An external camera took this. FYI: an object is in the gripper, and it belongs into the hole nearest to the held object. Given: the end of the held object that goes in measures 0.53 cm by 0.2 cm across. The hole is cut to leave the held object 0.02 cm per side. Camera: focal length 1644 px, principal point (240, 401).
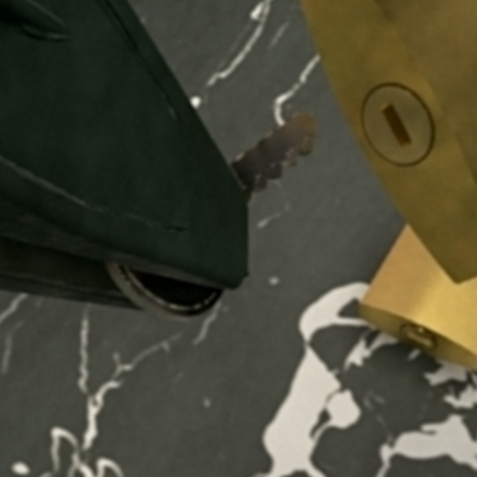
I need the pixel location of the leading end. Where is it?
(311, 120)

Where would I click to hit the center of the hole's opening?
(396, 125)

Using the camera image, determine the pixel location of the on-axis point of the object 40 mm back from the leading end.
(125, 268)

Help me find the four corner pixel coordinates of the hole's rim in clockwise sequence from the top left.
(379, 108), (391, 101), (413, 142), (401, 148)

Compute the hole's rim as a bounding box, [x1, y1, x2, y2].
[379, 101, 413, 148]

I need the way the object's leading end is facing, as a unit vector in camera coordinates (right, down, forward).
[0.57, -0.54, 0.62]

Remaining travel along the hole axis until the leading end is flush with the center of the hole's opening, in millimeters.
10.8 mm

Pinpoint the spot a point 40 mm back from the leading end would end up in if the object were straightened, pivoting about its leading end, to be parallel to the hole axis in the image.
(109, 239)

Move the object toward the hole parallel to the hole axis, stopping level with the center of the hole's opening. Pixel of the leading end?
(357, 93)

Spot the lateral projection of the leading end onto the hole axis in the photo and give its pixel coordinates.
(351, 154)

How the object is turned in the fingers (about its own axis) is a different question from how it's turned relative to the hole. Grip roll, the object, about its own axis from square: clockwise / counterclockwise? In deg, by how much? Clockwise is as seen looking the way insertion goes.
counterclockwise, 5°

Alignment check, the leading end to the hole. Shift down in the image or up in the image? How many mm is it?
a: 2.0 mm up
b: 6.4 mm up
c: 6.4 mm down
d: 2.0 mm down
c

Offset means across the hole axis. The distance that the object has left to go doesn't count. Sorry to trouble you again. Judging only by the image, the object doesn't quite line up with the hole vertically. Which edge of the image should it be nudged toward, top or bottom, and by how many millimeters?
Bottom, 6.4 mm

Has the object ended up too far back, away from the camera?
Yes

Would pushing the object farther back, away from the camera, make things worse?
Yes

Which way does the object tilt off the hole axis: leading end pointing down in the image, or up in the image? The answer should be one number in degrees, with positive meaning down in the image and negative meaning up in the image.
-5

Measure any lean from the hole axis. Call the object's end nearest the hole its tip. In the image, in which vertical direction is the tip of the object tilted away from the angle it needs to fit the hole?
Up

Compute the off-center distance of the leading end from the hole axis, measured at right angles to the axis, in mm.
7.1 mm
